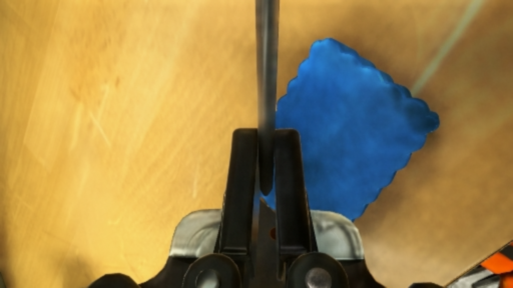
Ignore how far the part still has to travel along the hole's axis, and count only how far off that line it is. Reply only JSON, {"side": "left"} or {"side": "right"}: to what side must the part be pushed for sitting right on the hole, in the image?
{"side": "right"}
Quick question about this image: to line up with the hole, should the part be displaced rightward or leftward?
It should be displaced rightward.
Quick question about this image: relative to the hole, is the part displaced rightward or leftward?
It's displaced leftward.
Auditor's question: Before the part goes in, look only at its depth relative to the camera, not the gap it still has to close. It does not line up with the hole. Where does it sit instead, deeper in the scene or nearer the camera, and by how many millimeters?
Nearer the camera, 4 mm
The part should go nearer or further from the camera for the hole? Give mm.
Further, 4 mm.
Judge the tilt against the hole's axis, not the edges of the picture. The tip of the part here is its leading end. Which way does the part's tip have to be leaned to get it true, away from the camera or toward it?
Toward
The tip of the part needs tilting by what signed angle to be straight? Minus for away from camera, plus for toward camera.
+8°
